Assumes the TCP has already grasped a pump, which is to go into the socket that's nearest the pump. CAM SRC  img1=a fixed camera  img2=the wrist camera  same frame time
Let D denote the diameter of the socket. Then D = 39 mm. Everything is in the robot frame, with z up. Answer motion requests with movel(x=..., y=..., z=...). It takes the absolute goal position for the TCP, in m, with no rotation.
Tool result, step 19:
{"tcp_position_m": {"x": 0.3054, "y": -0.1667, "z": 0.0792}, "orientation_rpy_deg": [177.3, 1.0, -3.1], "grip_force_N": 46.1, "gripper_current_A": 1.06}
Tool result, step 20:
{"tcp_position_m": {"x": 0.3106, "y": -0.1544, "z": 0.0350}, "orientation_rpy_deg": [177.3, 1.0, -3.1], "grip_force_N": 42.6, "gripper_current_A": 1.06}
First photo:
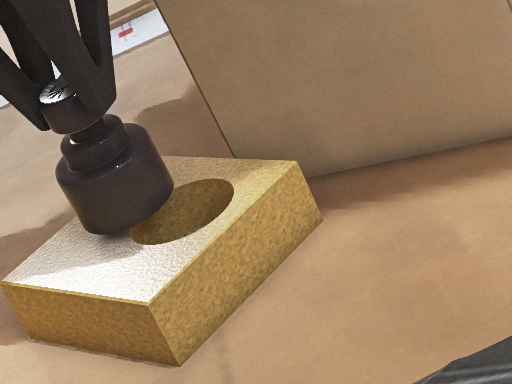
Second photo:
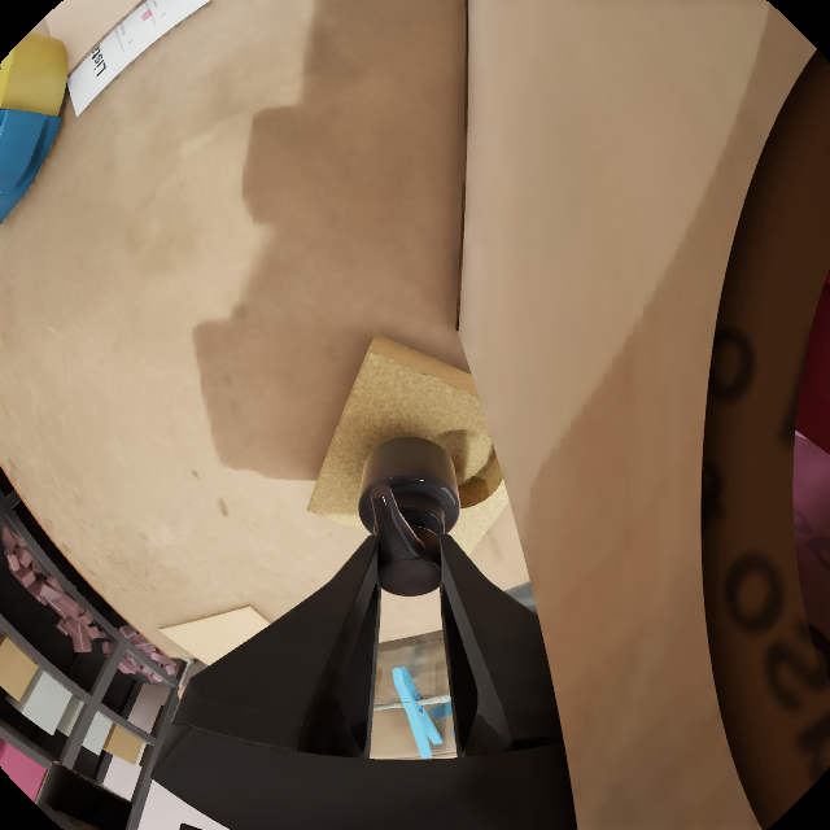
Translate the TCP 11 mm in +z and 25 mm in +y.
movel(x=0.3106, y=-0.1294, z=0.0460)
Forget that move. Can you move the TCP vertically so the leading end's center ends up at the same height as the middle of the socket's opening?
movel(x=0.3106, y=-0.1544, z=0.0286)
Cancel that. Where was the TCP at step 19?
{"x": 0.3054, "y": -0.1667, "z": 0.0792}
